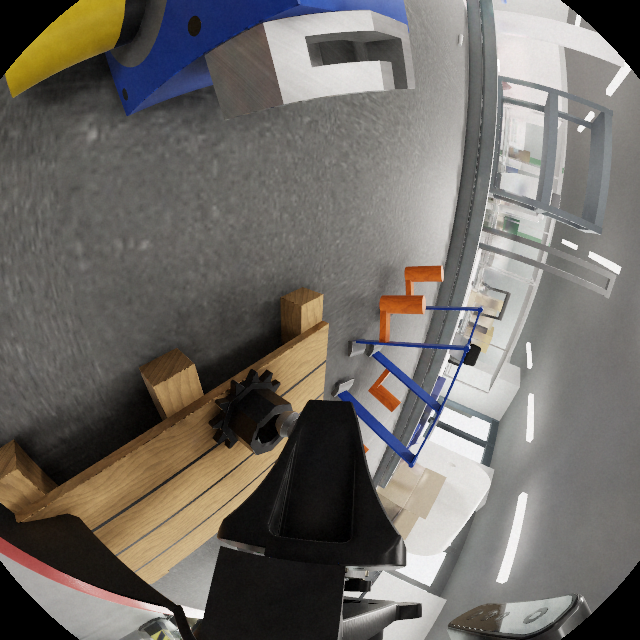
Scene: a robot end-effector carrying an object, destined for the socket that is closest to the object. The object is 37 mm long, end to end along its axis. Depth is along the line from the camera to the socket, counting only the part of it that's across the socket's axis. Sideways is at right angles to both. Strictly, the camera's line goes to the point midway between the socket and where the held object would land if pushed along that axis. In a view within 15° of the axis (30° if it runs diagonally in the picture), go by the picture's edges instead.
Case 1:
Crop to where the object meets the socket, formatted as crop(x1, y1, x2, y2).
crop(220, 380, 320, 480)
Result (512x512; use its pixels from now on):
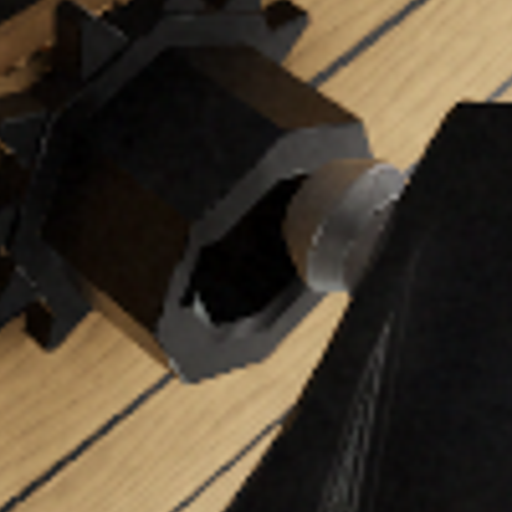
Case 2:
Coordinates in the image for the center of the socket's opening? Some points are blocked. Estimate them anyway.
(265, 258)
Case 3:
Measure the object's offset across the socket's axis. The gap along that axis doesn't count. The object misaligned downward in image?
No
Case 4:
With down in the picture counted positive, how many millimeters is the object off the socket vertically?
-8.6 mm
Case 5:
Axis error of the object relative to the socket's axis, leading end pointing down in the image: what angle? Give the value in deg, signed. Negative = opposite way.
+1
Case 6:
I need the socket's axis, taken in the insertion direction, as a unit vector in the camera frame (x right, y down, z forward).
[-0.80, -0.34, 0.50]
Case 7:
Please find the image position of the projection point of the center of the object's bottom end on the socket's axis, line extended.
(304, 287)
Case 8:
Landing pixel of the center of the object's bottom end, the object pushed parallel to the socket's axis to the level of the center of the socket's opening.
(275, 173)
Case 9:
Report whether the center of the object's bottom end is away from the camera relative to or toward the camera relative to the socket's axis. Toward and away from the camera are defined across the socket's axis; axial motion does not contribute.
Toward
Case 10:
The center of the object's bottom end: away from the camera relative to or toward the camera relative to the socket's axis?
Toward
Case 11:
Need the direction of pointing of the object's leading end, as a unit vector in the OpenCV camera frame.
[-0.81, -0.32, 0.50]
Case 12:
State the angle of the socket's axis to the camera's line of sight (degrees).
63°
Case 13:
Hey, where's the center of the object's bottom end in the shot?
(316, 202)
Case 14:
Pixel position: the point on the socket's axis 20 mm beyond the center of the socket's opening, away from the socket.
(396, 352)
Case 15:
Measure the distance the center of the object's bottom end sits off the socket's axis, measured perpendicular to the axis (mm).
13.4 mm
